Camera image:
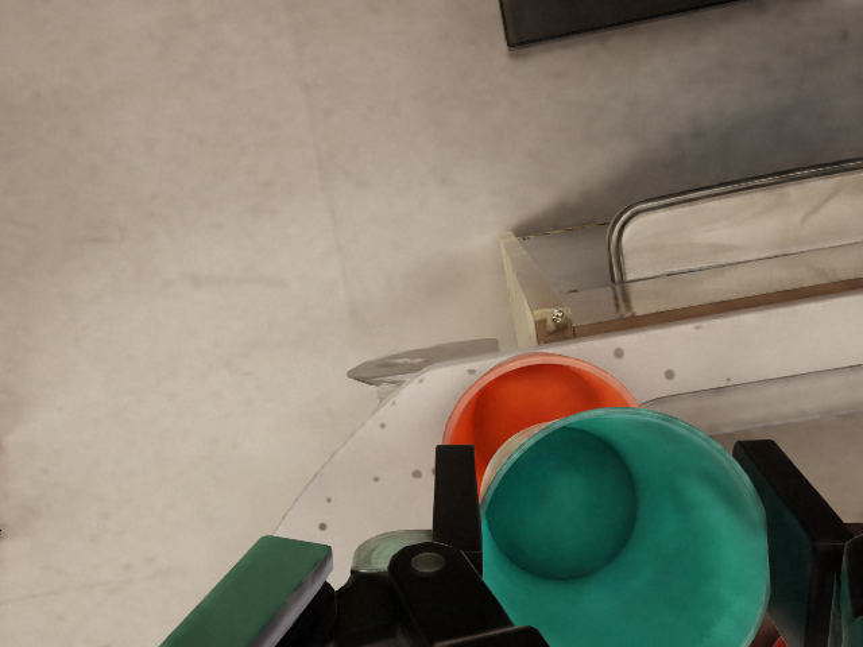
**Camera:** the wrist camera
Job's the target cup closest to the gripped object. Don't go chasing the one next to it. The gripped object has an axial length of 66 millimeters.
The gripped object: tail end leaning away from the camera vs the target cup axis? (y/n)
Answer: no
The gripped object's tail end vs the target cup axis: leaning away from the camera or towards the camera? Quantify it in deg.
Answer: towards, 11°
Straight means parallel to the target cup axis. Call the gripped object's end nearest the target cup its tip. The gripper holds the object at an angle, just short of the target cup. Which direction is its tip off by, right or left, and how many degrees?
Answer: Left, 7 degrees
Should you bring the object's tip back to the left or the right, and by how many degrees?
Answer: The right, 7°
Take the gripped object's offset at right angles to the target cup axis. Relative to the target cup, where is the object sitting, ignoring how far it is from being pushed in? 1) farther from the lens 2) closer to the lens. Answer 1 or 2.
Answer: 2
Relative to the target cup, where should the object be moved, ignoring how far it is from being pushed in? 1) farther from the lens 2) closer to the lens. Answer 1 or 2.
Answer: 1
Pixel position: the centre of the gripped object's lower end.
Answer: [559, 501]
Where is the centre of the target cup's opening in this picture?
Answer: [546, 460]
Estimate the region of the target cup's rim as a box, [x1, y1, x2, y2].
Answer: [448, 364, 645, 553]
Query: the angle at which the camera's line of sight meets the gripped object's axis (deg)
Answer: 12°
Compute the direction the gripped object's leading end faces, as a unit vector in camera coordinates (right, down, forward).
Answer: [-0.02, 0.05, 1.00]
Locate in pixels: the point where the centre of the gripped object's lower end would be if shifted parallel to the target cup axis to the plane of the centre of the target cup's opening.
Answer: [546, 450]
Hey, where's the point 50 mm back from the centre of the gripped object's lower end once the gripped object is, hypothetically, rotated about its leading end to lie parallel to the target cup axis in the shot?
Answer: [583, 597]
